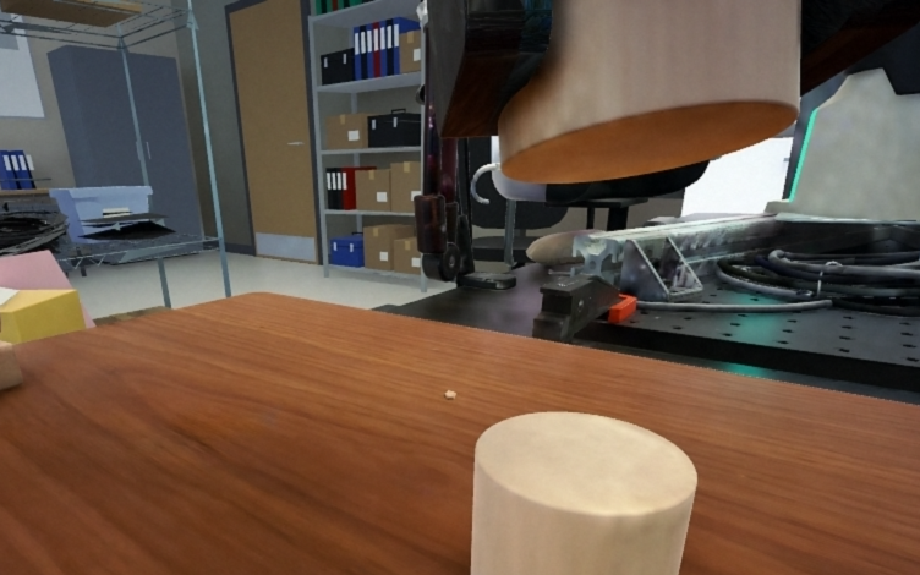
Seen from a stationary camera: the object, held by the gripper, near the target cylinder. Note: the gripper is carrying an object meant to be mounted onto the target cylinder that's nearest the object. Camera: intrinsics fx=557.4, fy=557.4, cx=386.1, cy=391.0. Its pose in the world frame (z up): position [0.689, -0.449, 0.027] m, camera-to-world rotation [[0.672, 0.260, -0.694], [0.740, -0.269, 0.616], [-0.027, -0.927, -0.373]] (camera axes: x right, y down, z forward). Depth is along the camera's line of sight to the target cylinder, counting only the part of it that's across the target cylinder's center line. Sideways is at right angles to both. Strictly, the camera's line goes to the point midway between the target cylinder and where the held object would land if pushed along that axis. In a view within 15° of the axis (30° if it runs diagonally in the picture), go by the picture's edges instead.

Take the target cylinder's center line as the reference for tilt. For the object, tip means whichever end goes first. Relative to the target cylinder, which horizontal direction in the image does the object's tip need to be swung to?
Left

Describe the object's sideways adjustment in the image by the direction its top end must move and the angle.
Right, 8°

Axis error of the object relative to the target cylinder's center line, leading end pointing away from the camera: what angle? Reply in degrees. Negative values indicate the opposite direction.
-11

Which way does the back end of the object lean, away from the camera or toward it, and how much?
Away from the camera, 11 degrees.

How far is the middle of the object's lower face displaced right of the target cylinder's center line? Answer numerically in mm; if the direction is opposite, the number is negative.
2.1

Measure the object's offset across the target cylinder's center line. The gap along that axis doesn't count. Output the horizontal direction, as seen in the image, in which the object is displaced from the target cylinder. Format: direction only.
right

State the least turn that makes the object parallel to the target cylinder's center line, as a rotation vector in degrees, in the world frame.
[6, 13, 0]

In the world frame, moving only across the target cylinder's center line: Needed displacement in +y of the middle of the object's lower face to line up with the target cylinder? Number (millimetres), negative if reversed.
1.0

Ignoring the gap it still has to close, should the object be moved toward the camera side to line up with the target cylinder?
No

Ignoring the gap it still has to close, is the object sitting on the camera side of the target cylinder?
Yes

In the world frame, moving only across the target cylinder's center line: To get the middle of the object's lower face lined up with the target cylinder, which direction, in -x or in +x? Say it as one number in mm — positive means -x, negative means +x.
2.8
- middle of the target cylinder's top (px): (580, 452)
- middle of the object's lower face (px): (635, 152)
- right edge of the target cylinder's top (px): (698, 470)
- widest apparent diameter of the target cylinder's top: 225 px
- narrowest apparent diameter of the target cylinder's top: 97 px
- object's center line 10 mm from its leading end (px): (633, 53)
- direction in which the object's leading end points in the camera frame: [0.09, 0.99, 0.14]
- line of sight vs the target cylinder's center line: 63°
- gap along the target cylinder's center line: 38.2 mm
